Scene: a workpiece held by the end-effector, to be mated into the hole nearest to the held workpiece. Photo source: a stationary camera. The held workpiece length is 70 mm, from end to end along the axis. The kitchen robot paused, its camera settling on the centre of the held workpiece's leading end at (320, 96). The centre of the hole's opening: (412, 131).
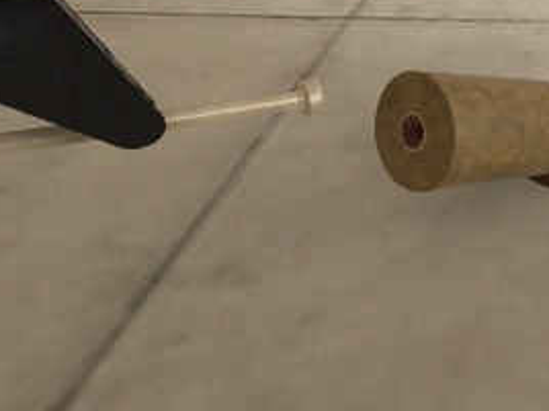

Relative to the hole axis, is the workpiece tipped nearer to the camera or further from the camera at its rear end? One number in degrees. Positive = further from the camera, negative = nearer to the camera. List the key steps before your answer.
If it were straight, the workpiece would be seen about 59° from end-on
It's seen about 72° from end-on
Its rear end leans 72 - 59 = 13° further from the camera, so its leading end points nearer to the camera
So: 13
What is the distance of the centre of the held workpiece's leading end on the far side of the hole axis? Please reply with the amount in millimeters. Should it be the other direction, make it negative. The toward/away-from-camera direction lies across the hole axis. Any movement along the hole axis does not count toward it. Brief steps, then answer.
Leading end at (320, 96), hole at (412, 131)
Gap along the axis ≈ 22.9 mm
Pushed straight in, it lands at (407, 98)
Its miss has a component of 3.1 px further from the camera
Scale that way ≈ 2.58 px/mm
Offset = 3.1 / 2.58 = 1.2 mm
So: 1.2
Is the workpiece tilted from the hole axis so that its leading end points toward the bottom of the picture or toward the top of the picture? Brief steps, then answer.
Leading end at (320, 96)
30 mm back along its center line: (148, 122)
If it were straight, that would be at (152, 92)
The difference has a component of 29.5 px toward the bottom of the picture
At about 5.66 px/mm, that's 29.5 / 5.66 = 5.2 mm
Its rear end leans asin(5.2 / 30) = 10° that way, so its leading end points toward the top of the picture
So: up
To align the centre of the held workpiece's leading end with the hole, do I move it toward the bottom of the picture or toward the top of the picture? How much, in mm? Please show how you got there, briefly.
Leading end at (320, 96), hole at (412, 131)
Gap along the axis ≈ 22.9 mm
Pushed straight in, it lands at (407, 98)
Its miss has a component of 33.4 px toward the top of the picture
Scale that way ≈ 3.94 px/mm
Offset = 33.4 / 3.94 = 8.5 mm
So: down, 8.5 mm
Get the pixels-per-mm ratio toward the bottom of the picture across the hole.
3.9
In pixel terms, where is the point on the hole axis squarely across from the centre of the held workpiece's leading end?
(325, 135)
